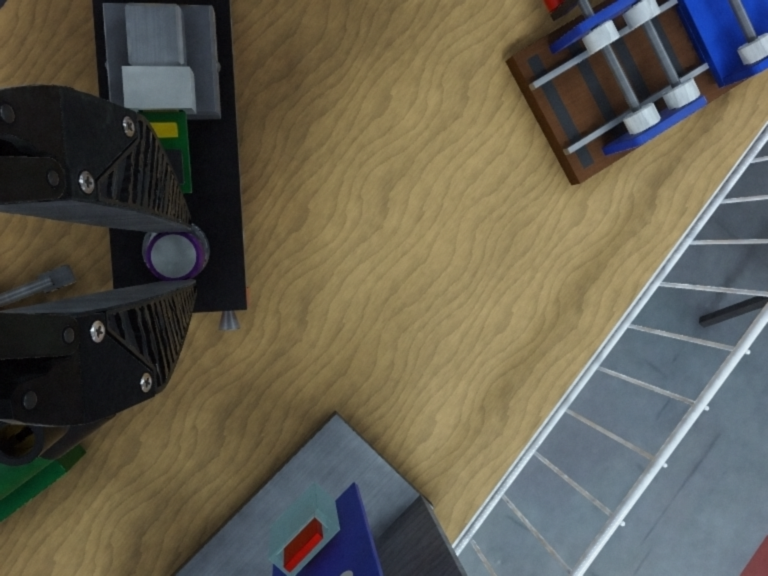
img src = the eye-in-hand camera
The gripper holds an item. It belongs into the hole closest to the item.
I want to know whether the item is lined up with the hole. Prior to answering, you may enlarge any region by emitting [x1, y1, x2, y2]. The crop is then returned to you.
[120, 200, 250, 330]
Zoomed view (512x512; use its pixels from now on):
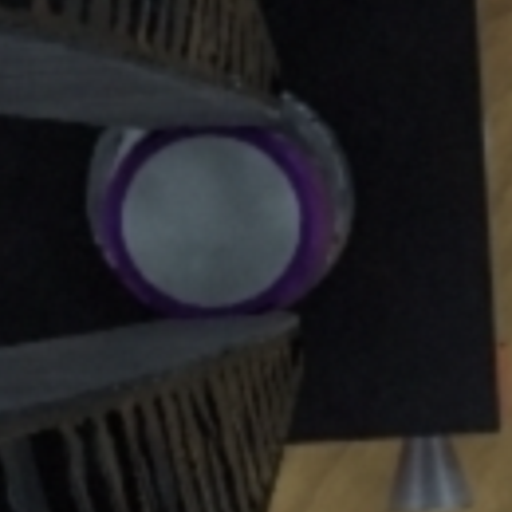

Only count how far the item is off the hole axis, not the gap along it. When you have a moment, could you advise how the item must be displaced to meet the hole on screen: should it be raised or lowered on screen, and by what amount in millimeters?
Raised, 2 mm

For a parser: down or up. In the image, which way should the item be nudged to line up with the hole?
up

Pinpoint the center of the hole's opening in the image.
(216, 197)

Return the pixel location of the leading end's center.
(232, 221)

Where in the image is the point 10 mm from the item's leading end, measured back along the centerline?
(211, 221)

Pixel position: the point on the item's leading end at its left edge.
(127, 221)

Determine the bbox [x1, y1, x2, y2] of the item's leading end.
[127, 121, 336, 321]

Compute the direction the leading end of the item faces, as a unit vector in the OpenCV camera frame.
[-0.16, -0.05, 0.99]

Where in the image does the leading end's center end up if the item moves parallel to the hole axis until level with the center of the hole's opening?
(246, 220)

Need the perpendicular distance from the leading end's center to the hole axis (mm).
3

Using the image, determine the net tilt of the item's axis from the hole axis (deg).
1
